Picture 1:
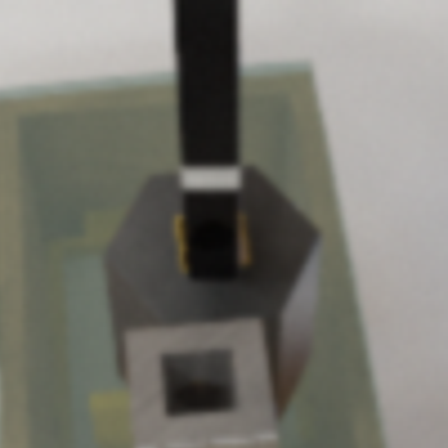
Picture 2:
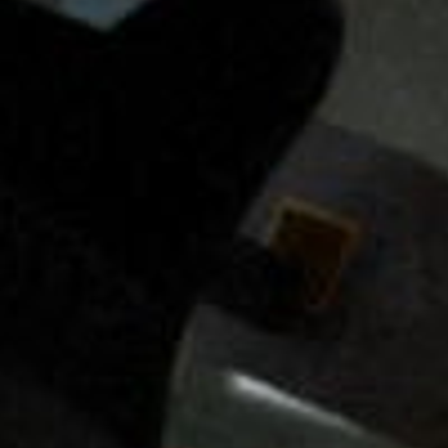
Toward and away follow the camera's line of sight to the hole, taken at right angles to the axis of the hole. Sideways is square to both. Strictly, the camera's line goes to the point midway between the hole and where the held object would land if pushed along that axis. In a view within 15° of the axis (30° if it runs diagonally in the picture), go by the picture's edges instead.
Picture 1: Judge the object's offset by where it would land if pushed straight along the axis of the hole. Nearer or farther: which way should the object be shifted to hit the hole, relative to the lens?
Farther
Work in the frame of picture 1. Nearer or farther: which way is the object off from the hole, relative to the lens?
Nearer
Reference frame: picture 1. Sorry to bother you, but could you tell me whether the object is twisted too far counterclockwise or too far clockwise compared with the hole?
Clockwise
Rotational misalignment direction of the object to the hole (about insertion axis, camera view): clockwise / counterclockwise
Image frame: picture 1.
clockwise
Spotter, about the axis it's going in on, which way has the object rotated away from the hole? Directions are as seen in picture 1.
Clockwise
